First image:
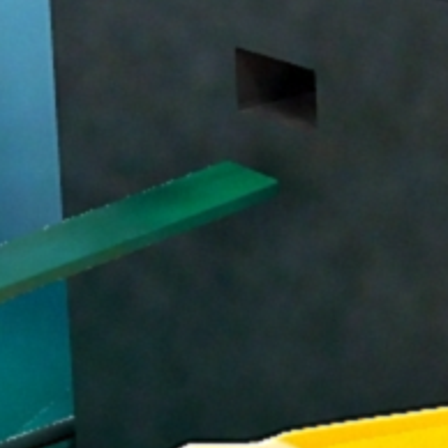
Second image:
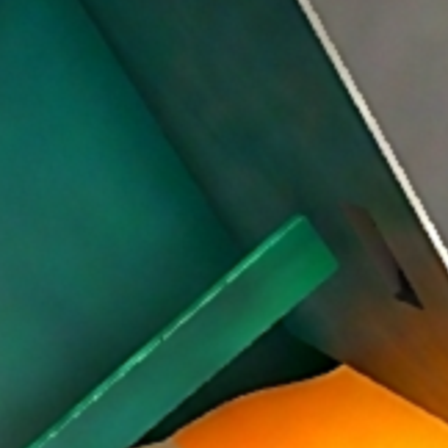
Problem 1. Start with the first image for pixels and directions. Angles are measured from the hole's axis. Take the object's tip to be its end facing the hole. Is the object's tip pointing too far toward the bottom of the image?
No
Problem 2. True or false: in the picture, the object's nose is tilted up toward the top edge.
True
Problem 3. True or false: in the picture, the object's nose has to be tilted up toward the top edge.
False
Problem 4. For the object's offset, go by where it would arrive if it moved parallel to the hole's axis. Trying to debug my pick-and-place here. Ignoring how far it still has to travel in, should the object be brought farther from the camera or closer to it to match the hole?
Closer
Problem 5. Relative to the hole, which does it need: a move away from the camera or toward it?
toward
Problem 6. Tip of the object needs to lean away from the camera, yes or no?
No
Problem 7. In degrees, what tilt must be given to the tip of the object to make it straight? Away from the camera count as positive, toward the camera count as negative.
-4.2°
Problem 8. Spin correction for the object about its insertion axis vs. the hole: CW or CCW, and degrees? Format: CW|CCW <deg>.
CCW 4.8
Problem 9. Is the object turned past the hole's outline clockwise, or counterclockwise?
clockwise
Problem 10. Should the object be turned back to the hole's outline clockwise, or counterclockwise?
counterclockwise
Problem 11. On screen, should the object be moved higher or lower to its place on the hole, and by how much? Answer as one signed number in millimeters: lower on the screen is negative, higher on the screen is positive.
+8.1 mm
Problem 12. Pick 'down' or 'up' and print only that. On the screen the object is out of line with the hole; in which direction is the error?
down
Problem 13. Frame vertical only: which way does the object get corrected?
Toward the top
